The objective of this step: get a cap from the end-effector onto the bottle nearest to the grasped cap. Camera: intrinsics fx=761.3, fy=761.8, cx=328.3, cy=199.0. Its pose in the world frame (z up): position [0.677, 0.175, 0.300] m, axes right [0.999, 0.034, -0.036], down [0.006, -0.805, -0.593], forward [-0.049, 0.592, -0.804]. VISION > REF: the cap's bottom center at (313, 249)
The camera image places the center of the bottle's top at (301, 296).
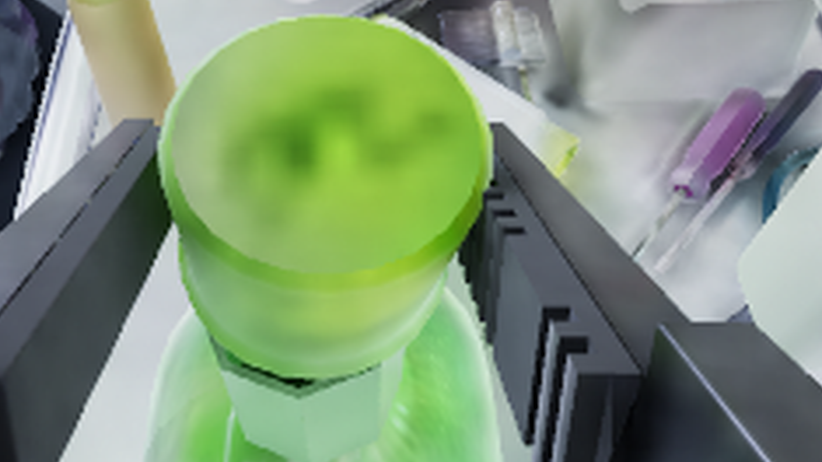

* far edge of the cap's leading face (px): (300, 135)
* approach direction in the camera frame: [0.04, 0.59, 0.80]
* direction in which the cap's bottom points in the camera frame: [-0.01, 0.46, 0.89]
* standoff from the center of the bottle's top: 0.0080 m
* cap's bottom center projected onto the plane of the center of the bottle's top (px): (316, 278)
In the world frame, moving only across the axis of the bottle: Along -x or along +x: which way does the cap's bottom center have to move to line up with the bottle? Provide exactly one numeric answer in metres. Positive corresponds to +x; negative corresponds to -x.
-0.0020
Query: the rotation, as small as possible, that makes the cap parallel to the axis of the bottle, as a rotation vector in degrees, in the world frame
[-9, -3, 0]
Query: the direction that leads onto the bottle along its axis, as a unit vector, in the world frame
[0.00, 0.00, -1.00]
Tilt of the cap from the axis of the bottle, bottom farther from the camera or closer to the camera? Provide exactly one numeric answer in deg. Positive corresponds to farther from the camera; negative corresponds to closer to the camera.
9
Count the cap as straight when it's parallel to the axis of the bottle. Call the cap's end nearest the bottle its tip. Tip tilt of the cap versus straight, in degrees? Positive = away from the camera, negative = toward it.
+9°
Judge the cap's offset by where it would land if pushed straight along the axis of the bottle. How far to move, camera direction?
2.8 mm toward the camera.
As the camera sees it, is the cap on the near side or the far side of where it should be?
the far side
